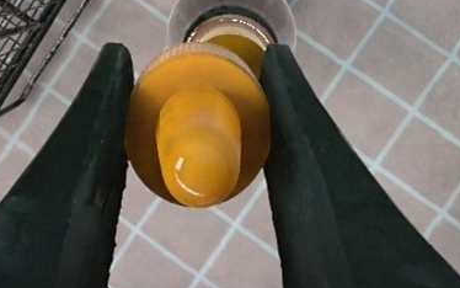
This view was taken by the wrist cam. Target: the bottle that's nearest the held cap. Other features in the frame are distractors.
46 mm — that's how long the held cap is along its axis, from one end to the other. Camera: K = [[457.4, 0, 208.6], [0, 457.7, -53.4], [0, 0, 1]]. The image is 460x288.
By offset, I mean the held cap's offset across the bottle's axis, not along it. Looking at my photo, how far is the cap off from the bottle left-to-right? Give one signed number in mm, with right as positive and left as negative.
-7 mm
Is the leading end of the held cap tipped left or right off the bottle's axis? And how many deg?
left, 4°
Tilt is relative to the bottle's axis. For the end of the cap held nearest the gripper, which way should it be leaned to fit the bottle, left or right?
left
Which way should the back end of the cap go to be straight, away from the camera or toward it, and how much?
Away from the camera, 8 degrees.
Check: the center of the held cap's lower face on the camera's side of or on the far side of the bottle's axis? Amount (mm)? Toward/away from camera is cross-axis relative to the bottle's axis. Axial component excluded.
far side, 3 mm
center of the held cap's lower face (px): x=196, y=108
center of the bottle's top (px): x=229, y=78
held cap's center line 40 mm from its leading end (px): x=199, y=163
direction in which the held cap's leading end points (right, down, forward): [-0.04, 0.14, 0.99]
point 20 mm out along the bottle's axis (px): x=228, y=101
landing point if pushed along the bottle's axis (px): x=202, y=85
